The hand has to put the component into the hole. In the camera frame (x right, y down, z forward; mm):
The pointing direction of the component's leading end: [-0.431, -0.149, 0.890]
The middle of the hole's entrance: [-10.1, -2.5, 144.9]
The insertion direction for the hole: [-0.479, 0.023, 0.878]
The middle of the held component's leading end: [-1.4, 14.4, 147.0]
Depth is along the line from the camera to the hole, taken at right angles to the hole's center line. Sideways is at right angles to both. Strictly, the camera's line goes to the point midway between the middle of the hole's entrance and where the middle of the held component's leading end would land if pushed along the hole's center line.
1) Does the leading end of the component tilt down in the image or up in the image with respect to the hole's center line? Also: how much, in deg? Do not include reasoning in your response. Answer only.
10° up

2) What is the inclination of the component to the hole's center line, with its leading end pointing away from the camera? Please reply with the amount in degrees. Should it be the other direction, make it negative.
2

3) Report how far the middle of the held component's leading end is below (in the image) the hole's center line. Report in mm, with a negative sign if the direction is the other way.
17

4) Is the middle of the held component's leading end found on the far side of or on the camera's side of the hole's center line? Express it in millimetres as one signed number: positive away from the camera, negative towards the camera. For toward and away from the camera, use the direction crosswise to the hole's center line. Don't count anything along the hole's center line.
9
